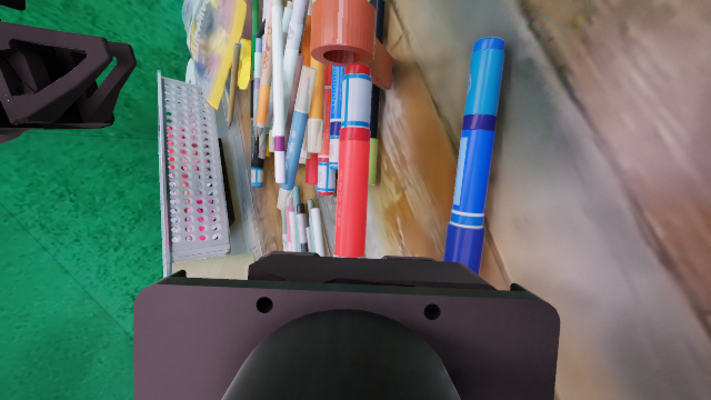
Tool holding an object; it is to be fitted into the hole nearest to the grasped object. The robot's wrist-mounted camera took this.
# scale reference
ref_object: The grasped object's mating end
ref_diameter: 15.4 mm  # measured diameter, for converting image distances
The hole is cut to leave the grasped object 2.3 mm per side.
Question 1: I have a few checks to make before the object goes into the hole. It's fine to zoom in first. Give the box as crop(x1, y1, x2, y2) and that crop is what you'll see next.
crop(290, 10, 470, 190)
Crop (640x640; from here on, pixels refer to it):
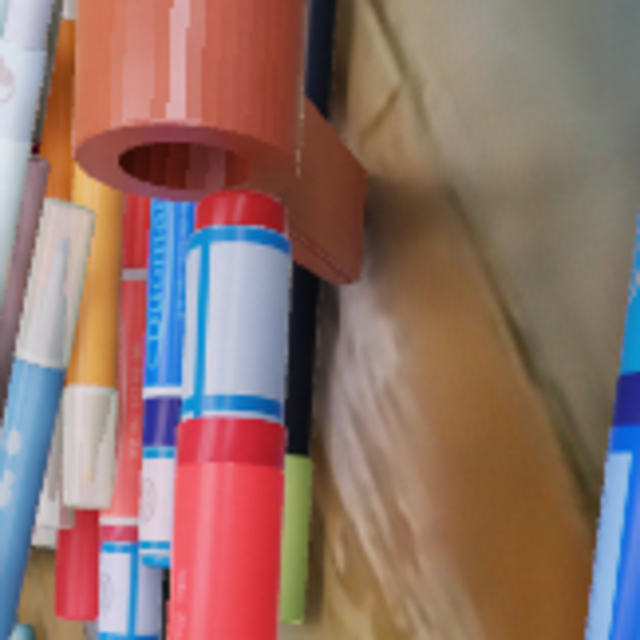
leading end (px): (241, 204)
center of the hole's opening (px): (186, 167)
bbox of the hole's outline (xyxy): [118, 141, 253, 190]
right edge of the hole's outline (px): (254, 171)
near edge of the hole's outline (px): (185, 141)
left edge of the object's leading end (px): (195, 202)
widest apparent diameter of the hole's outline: 136 px
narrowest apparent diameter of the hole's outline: 47 px
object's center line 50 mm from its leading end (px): (227, 539)
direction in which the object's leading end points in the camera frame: [0.04, -1.00, -0.04]
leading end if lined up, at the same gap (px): (184, 198)
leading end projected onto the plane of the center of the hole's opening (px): (243, 174)
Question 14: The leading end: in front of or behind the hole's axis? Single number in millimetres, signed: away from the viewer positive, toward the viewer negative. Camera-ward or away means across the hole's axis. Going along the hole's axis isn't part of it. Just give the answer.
+1.6
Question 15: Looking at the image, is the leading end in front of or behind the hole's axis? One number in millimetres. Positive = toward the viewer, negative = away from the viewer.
-1.6
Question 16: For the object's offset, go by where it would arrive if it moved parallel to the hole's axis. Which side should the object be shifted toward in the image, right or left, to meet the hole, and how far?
Left, 8.5 mm
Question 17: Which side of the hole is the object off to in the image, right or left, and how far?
Right, 8.5 mm
